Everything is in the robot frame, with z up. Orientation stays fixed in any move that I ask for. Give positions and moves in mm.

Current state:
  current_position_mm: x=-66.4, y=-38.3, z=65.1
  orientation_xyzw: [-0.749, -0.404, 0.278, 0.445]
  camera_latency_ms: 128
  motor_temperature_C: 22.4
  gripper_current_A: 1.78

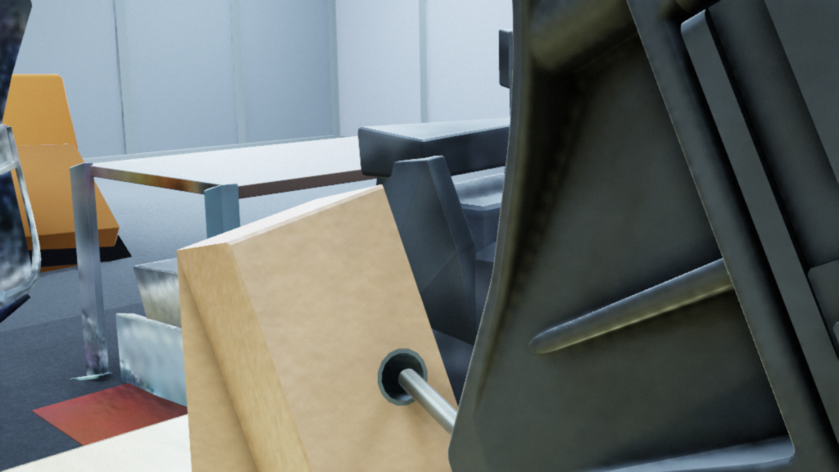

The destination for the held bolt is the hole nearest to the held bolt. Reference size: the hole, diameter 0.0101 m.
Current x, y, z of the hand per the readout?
x=-66.4, y=-38.3, z=65.1
